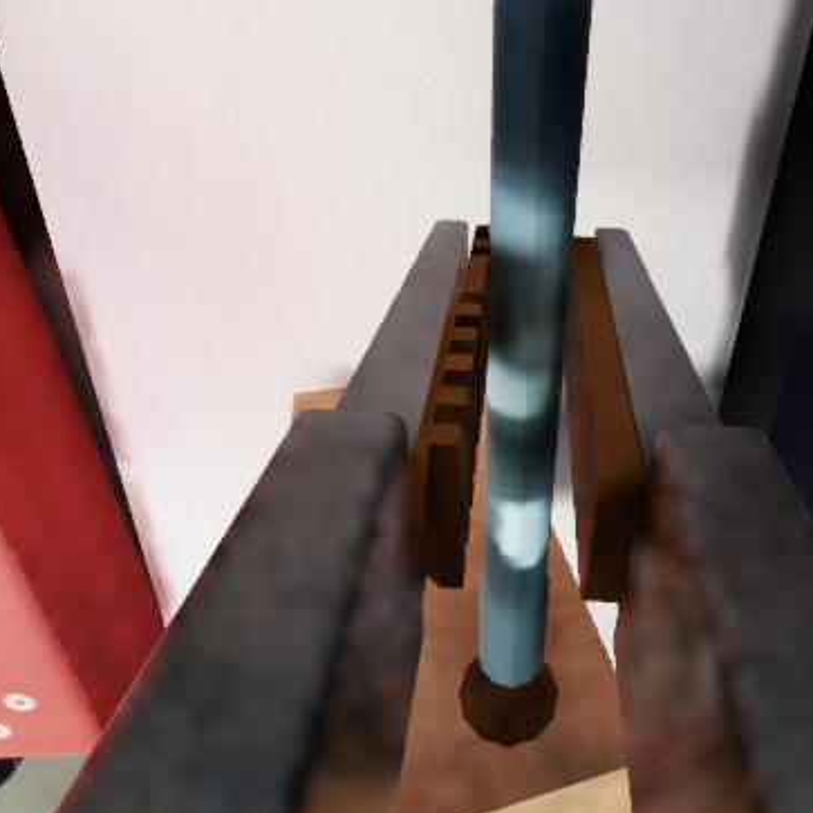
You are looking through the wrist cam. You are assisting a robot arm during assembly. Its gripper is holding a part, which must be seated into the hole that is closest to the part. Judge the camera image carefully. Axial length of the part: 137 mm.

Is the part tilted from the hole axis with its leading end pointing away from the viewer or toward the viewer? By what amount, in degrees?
1° toward
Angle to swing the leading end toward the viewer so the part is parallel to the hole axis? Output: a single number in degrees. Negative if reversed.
-1
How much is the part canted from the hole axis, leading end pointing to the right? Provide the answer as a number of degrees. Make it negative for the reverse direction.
0
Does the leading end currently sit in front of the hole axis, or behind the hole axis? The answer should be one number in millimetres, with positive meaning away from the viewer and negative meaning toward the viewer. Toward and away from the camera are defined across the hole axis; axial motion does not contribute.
4.3
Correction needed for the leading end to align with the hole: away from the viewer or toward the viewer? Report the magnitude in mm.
4.3 mm toward
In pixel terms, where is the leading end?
(511, 659)
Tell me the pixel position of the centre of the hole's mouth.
(508, 691)
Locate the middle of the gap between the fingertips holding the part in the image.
(528, 281)
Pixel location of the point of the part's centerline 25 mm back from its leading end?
(516, 553)
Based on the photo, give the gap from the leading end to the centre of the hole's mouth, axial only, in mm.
1.9
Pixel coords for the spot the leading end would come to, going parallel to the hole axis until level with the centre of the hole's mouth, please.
(510, 666)
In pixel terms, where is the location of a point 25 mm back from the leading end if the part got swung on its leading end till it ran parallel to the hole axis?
(517, 555)
